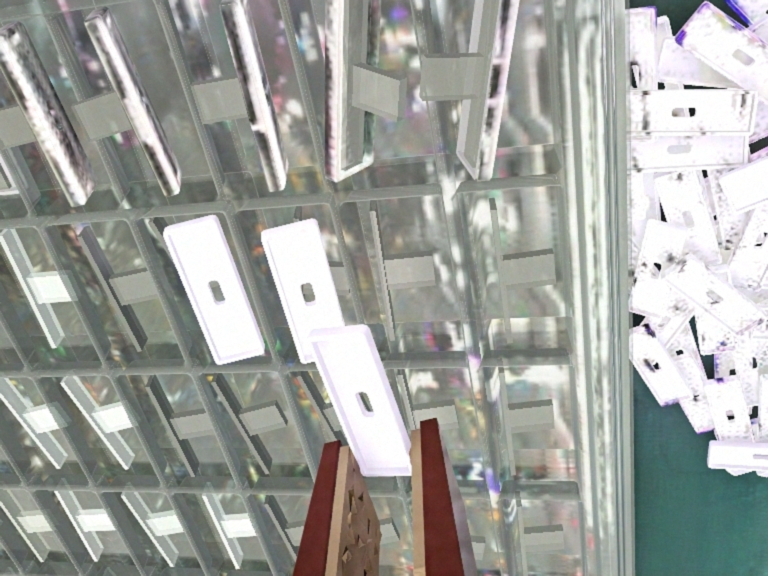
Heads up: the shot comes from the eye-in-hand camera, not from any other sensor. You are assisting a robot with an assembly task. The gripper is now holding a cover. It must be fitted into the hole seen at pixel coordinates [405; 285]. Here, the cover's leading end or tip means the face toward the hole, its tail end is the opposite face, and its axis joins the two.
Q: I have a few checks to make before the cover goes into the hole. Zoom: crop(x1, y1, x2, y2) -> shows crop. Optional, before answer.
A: crop(200, 100, 610, 510)
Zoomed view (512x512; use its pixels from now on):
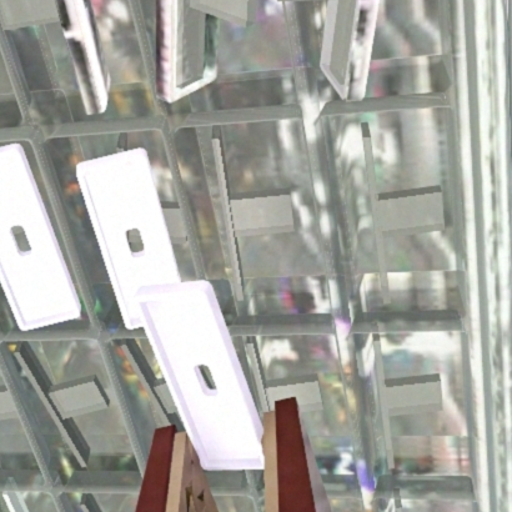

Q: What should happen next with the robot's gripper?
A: Swing the cover's tail end 4.5° right, pivoting on its leading end. Roll it 6.5° clockwise, as seen from its tail end. Move the cover 12.1 mm towards the camera. Then guide it straight in.

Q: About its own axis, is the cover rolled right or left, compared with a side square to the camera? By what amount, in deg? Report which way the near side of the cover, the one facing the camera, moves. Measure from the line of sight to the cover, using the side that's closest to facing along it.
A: left, 34.0°

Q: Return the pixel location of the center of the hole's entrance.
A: x=256, y=232

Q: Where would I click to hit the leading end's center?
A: x=208, y=373

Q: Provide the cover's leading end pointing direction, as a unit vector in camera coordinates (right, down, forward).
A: [0.25, -0.55, 0.80]

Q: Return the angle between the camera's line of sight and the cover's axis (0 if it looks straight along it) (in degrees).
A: 45.0°

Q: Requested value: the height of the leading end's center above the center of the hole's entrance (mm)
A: 23.2 mm

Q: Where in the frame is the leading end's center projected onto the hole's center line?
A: x=231, y=319

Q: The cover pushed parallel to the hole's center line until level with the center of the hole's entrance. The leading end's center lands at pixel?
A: x=234, y=284
